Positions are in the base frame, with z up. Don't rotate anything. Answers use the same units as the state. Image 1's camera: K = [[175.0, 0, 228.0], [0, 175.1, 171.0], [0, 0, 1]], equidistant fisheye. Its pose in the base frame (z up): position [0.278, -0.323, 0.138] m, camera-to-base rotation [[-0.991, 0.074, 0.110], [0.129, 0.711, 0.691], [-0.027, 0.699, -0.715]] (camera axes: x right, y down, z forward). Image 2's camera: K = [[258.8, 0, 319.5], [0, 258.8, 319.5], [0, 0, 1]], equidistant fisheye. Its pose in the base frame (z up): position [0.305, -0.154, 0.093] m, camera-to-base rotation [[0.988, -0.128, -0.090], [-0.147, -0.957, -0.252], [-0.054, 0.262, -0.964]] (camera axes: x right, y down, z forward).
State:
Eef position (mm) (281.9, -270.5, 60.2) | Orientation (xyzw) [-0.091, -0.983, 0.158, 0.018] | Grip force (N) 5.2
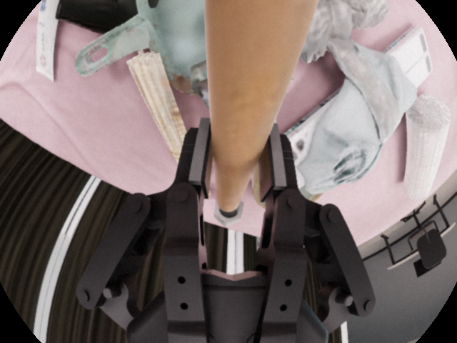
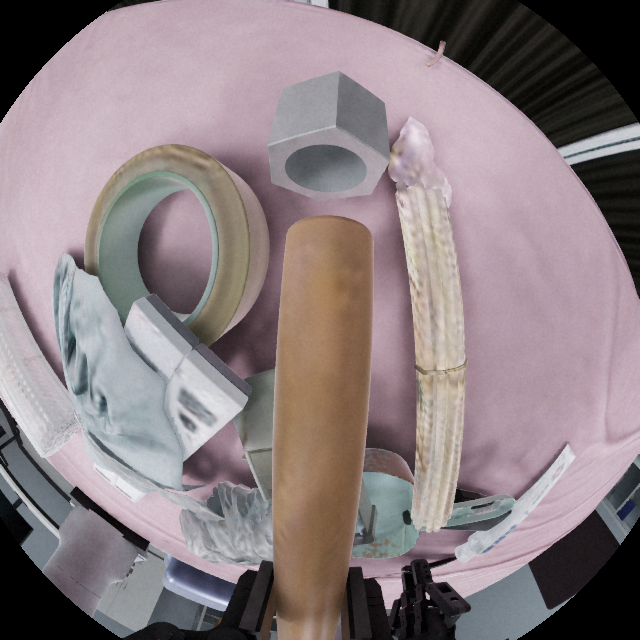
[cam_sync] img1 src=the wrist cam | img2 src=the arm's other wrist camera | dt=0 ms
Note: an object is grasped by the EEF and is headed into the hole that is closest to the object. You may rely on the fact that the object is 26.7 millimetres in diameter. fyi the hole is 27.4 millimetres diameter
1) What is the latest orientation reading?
[-0.091, -0.983, 0.158, 0.018]

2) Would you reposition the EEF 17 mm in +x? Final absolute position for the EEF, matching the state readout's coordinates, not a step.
(298.9, -270.5, 60.2)

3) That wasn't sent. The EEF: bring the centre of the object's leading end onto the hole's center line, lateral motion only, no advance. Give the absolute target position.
(279.4, -269.2, 62.3)
